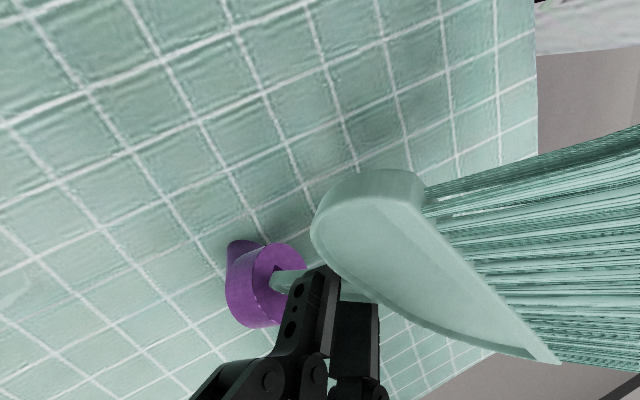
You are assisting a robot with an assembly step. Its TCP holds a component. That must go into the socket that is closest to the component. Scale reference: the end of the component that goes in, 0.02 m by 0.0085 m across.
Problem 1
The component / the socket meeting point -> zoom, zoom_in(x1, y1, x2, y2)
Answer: zoom_in(230, 230, 330, 330)
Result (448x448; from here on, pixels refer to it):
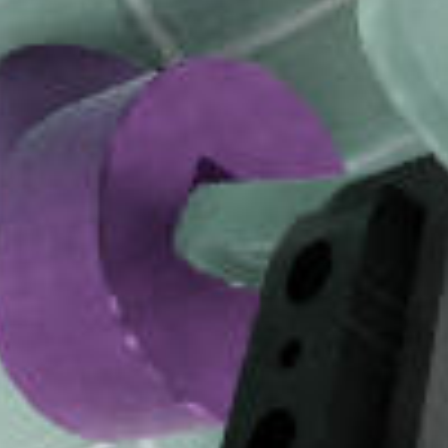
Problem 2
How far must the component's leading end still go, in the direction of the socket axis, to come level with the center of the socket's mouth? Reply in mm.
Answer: 1.2 mm
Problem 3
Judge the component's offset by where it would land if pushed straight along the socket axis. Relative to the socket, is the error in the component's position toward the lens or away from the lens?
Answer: Toward the lens
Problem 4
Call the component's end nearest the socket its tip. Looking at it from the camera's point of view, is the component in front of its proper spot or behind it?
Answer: front
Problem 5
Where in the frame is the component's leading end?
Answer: [204, 240]
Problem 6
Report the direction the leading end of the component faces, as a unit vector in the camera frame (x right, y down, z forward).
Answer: [-0.64, 0.23, 0.73]
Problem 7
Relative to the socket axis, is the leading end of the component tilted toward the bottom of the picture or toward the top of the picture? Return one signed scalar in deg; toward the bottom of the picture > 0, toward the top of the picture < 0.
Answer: -8
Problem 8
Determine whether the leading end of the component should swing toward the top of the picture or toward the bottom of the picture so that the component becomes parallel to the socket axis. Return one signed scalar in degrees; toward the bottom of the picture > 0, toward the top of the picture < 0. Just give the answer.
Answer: 8
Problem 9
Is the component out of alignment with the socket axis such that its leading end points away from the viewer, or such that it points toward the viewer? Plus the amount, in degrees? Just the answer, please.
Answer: Away, 13°
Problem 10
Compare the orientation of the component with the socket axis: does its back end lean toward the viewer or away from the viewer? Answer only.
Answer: Toward
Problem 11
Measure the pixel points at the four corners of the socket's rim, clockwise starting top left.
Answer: [201, 151], [306, 228], [287, 304], [176, 229]
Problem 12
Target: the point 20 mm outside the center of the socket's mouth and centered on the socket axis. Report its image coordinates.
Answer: [340, 202]
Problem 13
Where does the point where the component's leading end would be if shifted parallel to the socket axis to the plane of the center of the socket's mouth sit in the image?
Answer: [199, 242]
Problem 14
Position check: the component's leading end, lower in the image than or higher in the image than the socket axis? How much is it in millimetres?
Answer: Lower, 0.2 mm
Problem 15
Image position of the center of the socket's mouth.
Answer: [244, 228]
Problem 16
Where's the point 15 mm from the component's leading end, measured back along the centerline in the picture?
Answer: [261, 240]
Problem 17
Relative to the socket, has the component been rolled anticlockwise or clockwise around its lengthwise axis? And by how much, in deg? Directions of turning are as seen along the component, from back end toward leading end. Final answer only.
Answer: Anticlockwise, 2°
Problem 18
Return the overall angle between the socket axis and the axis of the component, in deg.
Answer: 15°
